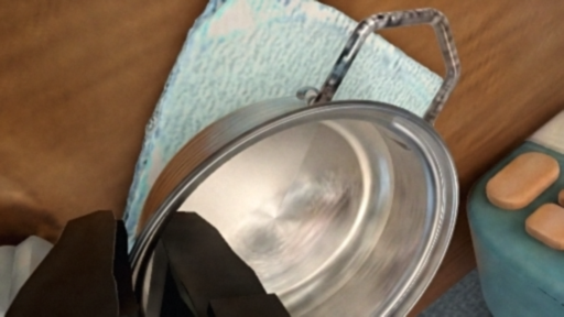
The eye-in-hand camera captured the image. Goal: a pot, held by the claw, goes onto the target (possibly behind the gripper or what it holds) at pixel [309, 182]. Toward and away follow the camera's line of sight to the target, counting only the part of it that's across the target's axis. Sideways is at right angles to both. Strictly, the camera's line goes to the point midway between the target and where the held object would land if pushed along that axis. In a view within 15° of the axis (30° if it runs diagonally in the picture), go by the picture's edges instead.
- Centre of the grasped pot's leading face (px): (273, 217)
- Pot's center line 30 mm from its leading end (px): (316, 276)
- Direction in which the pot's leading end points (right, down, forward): [-0.41, -0.42, 0.81]
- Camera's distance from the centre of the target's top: 14.3 cm
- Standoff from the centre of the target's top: 15.9 mm
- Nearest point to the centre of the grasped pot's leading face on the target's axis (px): (329, 202)
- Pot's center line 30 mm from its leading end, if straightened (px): (316, 275)
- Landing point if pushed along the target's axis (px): (257, 194)
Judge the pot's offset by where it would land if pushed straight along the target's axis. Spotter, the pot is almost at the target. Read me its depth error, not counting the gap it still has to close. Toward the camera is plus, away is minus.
+12.9 mm
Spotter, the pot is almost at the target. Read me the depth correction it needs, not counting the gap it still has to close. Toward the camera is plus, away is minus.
-12.9 mm
